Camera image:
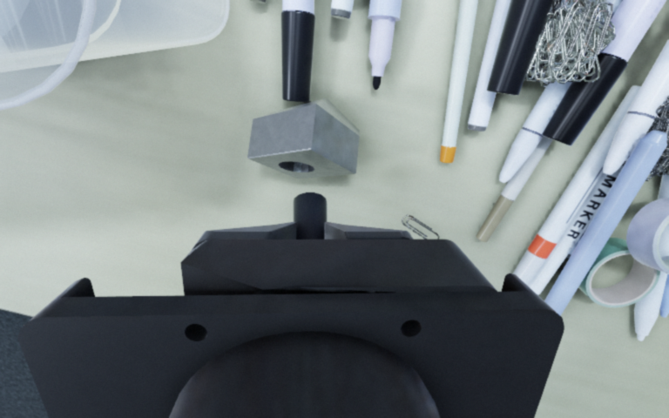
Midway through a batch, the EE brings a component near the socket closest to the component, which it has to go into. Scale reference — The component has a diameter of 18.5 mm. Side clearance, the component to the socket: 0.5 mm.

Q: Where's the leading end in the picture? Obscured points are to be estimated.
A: [309, 201]

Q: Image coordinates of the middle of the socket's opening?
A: [296, 167]

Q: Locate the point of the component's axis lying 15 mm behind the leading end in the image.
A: [310, 225]

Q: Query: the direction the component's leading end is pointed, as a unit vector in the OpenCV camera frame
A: [-0.05, -0.84, 0.54]

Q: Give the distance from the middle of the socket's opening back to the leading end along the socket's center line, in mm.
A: 17

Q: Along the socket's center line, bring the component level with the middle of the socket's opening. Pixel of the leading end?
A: [313, 171]

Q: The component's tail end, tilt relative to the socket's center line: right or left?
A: Right

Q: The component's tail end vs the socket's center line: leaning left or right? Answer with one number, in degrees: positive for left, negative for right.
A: -5

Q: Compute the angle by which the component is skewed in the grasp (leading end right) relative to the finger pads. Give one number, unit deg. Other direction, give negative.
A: -1

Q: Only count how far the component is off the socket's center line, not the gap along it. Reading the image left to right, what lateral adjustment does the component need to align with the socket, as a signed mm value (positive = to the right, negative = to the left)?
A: -9 mm

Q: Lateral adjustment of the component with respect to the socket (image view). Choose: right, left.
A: Left

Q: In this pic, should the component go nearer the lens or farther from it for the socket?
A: Nearer

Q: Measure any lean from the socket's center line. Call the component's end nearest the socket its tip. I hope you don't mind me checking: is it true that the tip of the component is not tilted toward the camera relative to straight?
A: Yes

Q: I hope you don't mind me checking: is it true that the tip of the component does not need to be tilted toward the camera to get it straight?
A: No
